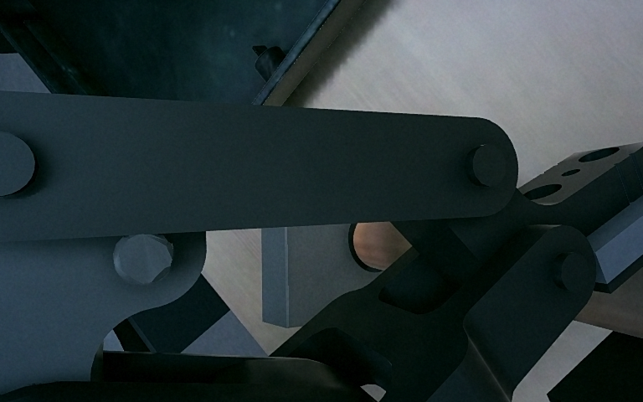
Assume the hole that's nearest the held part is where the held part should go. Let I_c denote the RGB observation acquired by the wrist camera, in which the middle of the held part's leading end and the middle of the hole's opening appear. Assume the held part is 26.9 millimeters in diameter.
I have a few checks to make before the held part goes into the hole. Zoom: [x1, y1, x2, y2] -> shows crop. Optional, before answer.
[320, 170, 440, 290]
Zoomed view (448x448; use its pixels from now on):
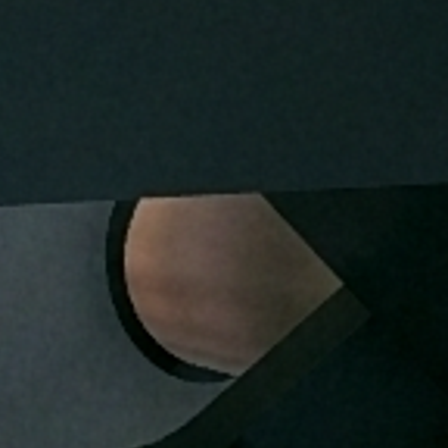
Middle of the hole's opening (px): [203, 261]
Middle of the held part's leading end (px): [216, 257]
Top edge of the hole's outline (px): [190, 141]
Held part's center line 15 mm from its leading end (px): [276, 264]
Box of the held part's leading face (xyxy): [120, 152, 308, 363]
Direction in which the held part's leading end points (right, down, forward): [-0.33, 0.03, 0.94]
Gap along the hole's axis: 4.7 mm
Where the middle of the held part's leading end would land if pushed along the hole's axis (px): [193, 260]
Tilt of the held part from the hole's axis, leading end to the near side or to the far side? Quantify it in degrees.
12° to the far side
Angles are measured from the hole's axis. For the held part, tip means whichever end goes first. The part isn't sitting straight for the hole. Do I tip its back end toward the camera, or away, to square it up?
Away
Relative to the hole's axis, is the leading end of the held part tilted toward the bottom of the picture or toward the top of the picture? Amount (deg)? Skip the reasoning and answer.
6° up
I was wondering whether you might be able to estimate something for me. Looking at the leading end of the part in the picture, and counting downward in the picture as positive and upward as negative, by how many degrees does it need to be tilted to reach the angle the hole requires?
+6°
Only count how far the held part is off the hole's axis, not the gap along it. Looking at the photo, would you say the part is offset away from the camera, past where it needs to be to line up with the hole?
No
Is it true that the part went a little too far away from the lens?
No
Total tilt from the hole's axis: 13°
